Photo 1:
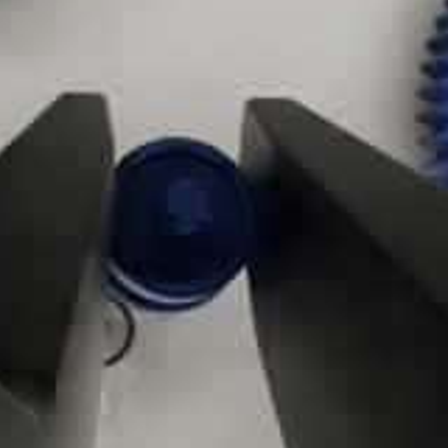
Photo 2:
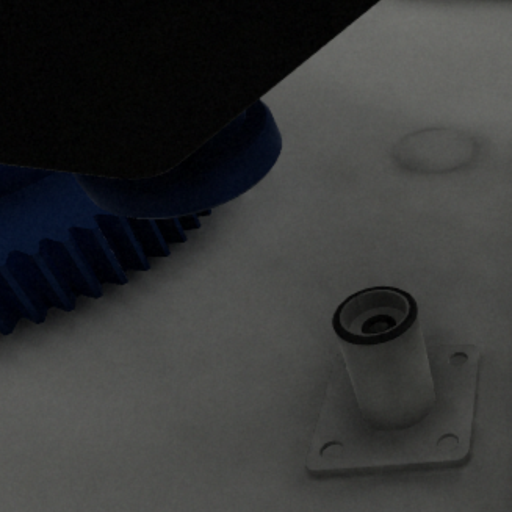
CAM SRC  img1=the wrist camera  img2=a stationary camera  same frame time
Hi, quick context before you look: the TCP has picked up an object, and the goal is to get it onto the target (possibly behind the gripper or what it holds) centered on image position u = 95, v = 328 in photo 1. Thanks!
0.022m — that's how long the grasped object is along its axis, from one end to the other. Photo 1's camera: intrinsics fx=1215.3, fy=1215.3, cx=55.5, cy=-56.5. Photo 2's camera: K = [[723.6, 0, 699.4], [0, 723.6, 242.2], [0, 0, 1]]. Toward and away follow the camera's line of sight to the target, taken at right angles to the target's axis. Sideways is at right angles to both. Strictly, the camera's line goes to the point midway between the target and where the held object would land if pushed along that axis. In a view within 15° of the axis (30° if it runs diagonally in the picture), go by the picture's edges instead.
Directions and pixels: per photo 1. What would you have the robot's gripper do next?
Tilt the object's rear end 6° toward the bottom of the picture, pivoting on its leading end. Move the object 5.1 mm to the left and 9.4 mm toward the bottom of the picture. Then slide it straight on.
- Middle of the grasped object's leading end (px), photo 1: (161, 236)
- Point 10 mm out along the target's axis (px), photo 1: (101, 334)
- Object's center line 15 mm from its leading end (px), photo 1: (179, 215)
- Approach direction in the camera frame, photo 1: [-0.03, 0.25, 0.97]
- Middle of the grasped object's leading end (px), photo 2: (191, 164)
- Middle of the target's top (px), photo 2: (374, 311)
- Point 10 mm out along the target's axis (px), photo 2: (355, 240)
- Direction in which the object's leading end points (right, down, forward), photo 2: [-0.04, 0.71, 0.71]
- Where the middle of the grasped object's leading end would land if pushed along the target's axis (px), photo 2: (261, 330)
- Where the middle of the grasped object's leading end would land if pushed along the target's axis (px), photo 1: (141, 239)
